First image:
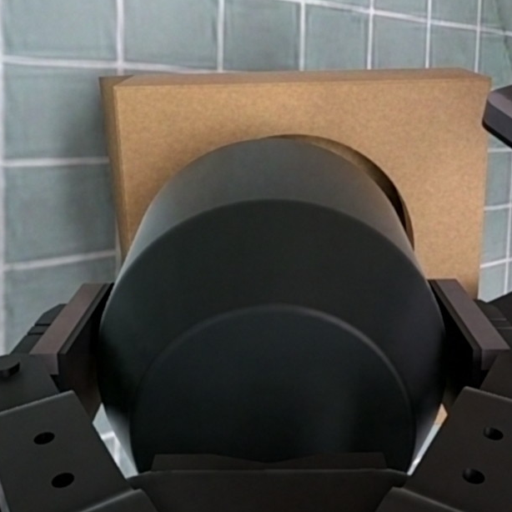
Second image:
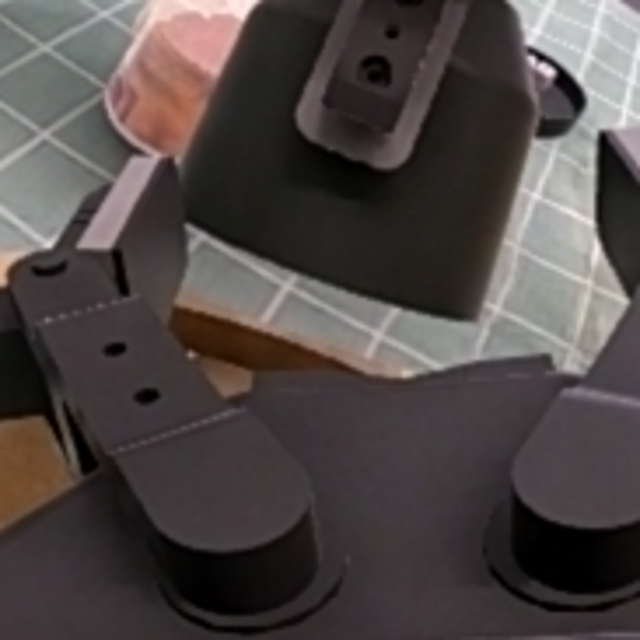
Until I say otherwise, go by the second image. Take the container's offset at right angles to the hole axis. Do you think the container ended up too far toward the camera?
No
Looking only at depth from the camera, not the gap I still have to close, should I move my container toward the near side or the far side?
Toward the near side.
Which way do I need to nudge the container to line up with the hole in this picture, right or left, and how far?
Left, 5.2 mm
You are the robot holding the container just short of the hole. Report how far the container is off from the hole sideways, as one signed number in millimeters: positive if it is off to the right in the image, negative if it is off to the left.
+5.2 mm
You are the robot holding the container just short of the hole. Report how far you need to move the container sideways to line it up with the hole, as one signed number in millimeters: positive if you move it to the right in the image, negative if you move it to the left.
-5.2 mm
